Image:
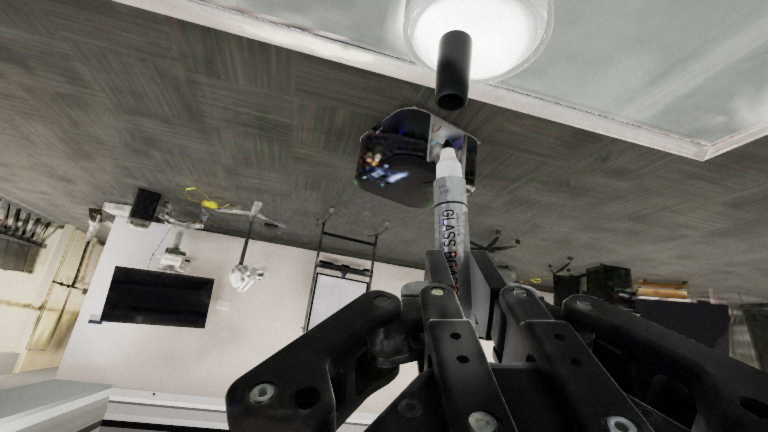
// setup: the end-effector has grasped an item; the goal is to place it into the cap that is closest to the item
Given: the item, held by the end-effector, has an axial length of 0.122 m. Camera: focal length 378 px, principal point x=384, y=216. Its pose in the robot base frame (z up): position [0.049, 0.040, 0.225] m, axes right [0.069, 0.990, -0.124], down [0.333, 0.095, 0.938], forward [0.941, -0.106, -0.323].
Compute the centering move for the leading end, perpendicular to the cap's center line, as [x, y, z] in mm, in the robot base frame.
[-9.7, -0.1, 0.0]
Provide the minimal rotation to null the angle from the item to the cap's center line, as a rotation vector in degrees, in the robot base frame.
[7, 1, 0]
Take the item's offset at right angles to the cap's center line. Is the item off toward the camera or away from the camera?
away from the camera
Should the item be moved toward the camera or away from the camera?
toward the camera
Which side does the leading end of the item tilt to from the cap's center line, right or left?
left
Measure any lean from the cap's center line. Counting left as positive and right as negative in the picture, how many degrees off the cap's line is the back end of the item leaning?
-7°
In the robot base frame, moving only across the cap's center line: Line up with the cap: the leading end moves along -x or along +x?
-x
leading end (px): x=447, y=139
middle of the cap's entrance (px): x=450, y=102
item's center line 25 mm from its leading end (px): x=449, y=184
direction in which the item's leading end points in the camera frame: [0.01, -0.94, 0.34]
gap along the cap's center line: 15.7 mm
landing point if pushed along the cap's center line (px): x=449, y=113
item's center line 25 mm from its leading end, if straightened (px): x=443, y=184
